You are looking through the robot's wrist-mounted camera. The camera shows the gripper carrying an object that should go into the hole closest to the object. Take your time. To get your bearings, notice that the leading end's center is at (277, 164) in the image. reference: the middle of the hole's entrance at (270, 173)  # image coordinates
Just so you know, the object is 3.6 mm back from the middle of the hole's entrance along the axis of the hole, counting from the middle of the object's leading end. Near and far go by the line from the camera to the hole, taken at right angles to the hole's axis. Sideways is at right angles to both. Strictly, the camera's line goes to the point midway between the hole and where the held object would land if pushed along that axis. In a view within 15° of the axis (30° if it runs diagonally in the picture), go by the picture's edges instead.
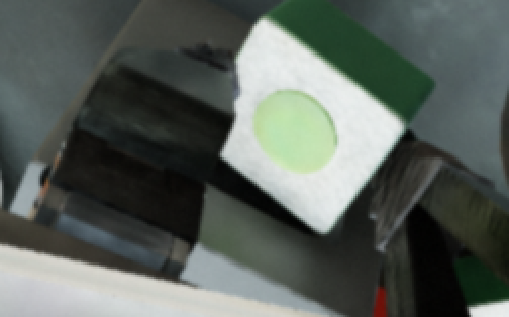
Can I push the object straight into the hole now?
Not yet. Turn the object 16° counterclockwise, as seen from its rear end. Then push it straight in.
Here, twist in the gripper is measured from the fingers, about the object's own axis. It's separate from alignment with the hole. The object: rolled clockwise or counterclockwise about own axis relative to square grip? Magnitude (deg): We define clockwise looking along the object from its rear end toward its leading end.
clockwise, 23°
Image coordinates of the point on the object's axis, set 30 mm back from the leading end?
(338, 72)
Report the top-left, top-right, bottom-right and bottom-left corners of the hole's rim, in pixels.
(209, 102), (353, 178), (337, 251), (177, 168)
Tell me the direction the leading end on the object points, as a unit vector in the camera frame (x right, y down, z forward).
[-0.43, 0.72, 0.55]
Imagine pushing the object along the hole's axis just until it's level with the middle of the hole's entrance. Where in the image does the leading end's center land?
(271, 174)
